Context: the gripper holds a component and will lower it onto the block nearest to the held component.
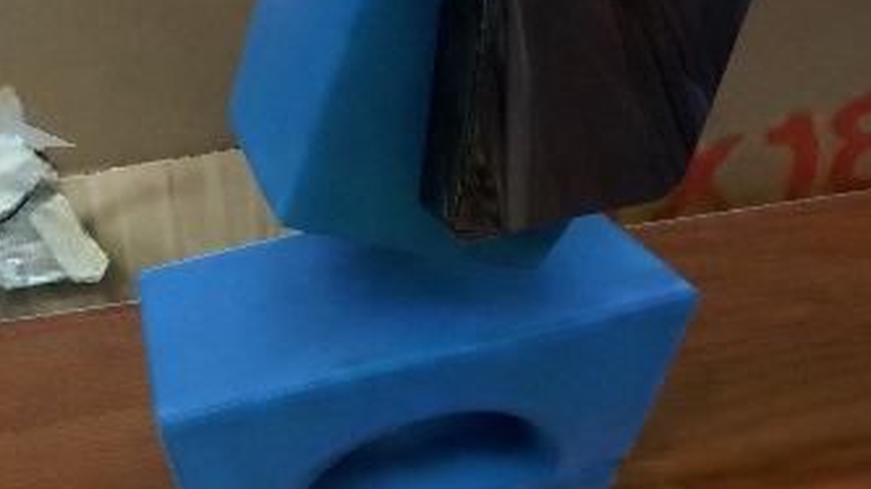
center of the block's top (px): x=382, y=279
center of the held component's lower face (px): x=367, y=190
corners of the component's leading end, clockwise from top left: x=224, y=118, x=426, y=163, x=540, y=276, x=276, y=230
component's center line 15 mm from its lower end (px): x=427, y=52
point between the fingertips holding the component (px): x=455, y=137
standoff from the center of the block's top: 10.8 mm
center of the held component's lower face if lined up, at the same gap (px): x=383, y=201
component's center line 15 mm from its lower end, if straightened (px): x=366, y=52
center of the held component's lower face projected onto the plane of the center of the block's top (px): x=368, y=266

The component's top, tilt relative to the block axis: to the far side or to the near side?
far side

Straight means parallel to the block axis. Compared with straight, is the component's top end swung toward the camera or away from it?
The top end is swung away from the camera.

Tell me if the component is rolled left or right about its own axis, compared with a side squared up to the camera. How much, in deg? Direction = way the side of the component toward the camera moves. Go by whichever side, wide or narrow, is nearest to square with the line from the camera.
right, 29°

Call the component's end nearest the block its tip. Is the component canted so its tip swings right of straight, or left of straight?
Left

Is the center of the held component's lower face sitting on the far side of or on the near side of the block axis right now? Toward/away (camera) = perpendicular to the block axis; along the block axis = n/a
far side

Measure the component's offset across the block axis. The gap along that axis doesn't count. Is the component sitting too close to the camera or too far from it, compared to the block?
Too far
